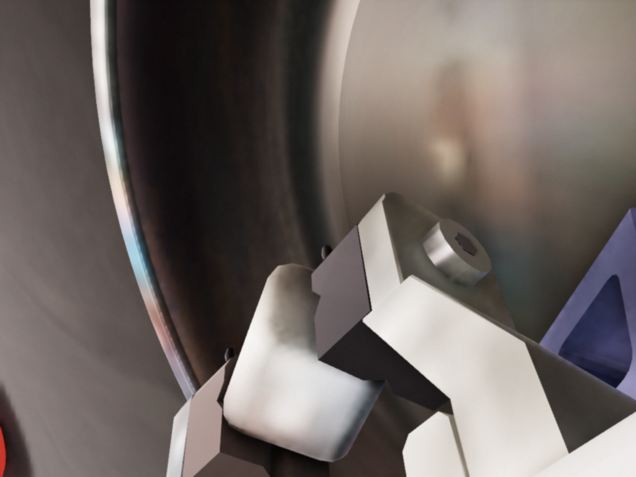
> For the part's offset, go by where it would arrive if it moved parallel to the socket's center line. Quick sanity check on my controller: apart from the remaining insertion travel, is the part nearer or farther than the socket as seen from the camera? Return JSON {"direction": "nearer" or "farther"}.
{"direction": "nearer"}
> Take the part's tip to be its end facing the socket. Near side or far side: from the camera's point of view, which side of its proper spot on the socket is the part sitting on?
Near side
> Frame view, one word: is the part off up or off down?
down
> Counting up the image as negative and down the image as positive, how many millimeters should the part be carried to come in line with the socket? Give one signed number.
-12.8 mm
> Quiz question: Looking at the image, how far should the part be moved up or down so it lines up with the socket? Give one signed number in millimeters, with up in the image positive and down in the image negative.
+12.8 mm
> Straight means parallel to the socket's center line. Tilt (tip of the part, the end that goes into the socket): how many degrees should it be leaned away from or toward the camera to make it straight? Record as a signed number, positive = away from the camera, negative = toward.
-5°
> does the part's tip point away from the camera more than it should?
yes
